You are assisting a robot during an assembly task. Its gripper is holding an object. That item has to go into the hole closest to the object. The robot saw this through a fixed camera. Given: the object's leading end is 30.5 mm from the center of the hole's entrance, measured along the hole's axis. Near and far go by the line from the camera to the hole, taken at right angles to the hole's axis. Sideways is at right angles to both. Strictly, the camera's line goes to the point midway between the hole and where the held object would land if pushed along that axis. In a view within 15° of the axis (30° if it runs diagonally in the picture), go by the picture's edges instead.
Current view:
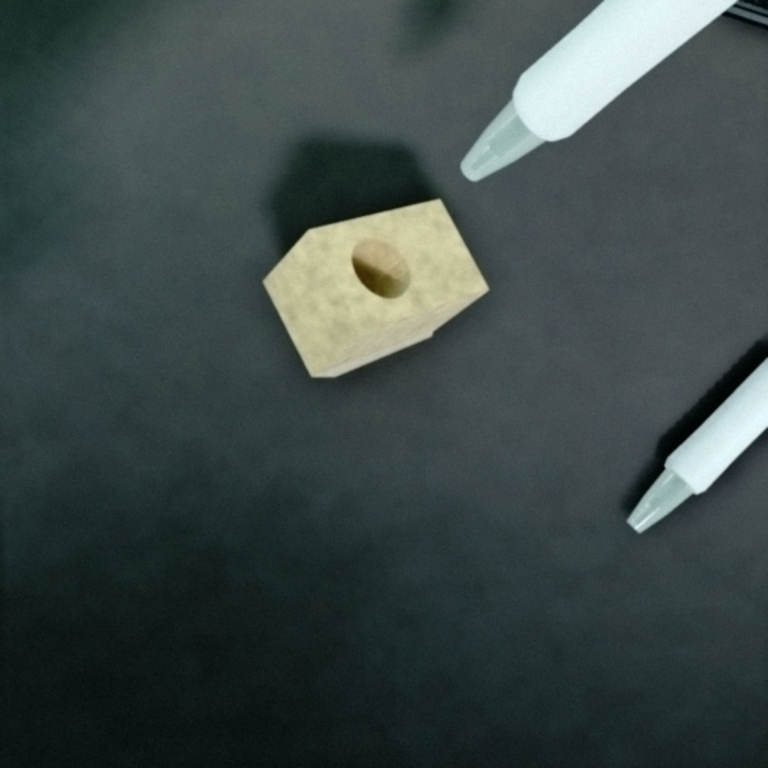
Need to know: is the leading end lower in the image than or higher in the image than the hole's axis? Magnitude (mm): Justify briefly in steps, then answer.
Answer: Leading end at (470, 170), hole at (381, 267)
Gap along the axis ≈ 30.5 mm
Pushed straight in, it lands at (378, 256)
Its miss has a component of 10.3 px up in the image
Scale that way ≈ 5.08 px/mm
Offset = 10.3 / 5.08 = 2.0 mm
So: 2.0 mm higher
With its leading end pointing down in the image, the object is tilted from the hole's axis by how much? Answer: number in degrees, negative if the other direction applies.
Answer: -2
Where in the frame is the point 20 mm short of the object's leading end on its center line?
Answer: (552, 100)
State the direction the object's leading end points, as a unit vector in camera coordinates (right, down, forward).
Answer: [-0.55, 0.35, 0.76]
